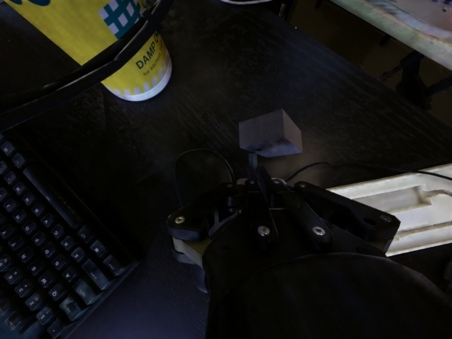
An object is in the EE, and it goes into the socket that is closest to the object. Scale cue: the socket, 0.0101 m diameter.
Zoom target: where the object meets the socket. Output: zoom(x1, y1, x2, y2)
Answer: zoom(210, 110, 310, 210)
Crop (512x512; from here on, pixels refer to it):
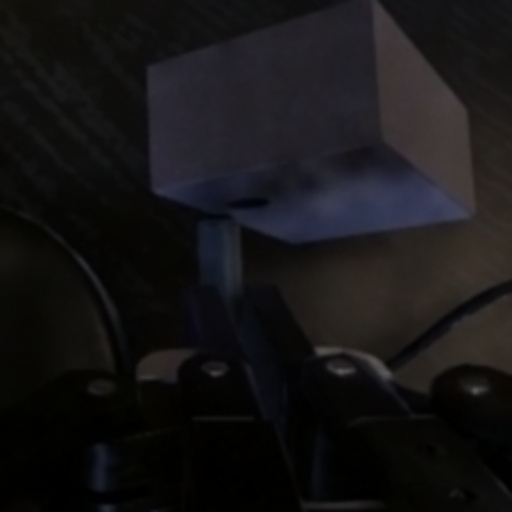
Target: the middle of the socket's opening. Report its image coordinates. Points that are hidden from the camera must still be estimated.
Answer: (248, 203)
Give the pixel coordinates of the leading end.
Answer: (217, 215)
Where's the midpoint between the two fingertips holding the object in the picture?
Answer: (227, 327)
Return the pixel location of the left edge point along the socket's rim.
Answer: (225, 205)
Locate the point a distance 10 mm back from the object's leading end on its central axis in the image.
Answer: (219, 259)
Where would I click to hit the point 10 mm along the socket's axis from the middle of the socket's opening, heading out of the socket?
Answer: (250, 246)
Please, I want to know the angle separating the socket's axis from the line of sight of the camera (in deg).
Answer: 76 deg
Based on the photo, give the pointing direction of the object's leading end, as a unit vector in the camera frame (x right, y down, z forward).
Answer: [-0.03, -0.99, 0.11]
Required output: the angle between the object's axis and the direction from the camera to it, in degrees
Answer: 78 deg
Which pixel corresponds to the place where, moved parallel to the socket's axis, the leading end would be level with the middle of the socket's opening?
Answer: (217, 202)
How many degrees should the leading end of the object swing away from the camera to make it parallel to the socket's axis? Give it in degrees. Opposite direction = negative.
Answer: 1
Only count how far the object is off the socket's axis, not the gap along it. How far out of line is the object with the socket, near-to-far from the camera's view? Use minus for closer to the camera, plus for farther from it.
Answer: -3.5 mm
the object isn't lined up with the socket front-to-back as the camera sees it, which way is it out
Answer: forward, toward the camera
